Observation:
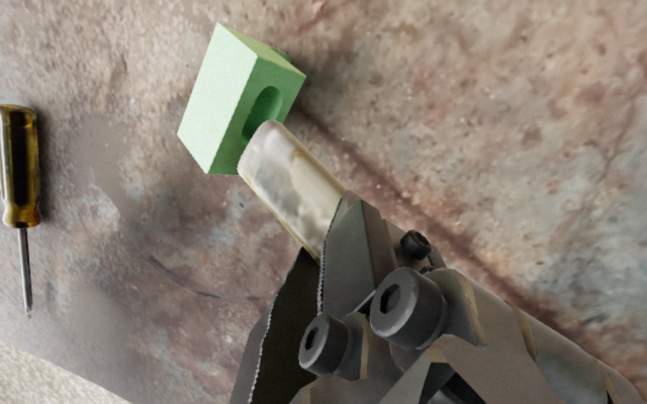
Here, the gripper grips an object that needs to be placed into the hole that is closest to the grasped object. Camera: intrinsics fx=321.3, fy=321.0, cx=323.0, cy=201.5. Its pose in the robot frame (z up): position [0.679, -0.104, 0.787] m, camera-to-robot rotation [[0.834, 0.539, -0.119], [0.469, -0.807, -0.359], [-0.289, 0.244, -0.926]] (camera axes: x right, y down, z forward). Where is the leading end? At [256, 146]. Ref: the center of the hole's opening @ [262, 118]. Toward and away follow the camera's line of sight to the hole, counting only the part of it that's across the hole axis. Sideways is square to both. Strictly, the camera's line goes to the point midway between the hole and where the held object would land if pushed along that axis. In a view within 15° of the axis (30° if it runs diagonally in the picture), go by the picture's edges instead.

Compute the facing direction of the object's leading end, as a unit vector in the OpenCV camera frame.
[-0.65, -0.67, 0.35]
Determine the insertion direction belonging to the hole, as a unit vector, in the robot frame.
[-0.91, 0.06, -0.41]
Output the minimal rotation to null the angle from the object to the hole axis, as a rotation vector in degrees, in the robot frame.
[-2, -7, 2]
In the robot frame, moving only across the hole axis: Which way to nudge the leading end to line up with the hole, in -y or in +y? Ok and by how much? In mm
+y, 6.2 mm
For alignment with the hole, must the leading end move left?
no
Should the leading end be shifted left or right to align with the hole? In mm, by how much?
right, 8.6 mm
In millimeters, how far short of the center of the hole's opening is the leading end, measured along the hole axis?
11.9 mm
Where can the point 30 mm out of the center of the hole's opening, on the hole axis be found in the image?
[308, 164]
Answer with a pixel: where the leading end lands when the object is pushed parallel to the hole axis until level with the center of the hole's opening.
[240, 128]
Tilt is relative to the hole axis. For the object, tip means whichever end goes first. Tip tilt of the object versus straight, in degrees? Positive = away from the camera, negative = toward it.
-7°
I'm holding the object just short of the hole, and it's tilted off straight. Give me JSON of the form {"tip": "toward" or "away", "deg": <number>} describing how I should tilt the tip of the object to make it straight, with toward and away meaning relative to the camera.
{"tip": "away", "deg": 7}
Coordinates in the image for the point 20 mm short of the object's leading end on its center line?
[291, 183]
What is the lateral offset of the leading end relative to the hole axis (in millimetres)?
9.4 mm
